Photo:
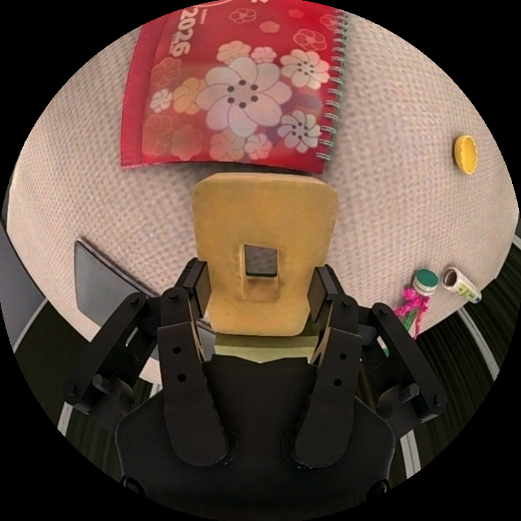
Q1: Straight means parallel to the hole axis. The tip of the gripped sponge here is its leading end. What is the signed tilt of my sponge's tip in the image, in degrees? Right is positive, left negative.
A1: 2°
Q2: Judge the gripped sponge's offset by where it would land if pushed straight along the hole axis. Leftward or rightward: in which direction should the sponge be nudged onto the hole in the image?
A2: Rightward
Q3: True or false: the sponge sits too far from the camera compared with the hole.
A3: False
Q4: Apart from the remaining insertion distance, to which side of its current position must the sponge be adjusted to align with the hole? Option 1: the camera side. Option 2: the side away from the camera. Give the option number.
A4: 2
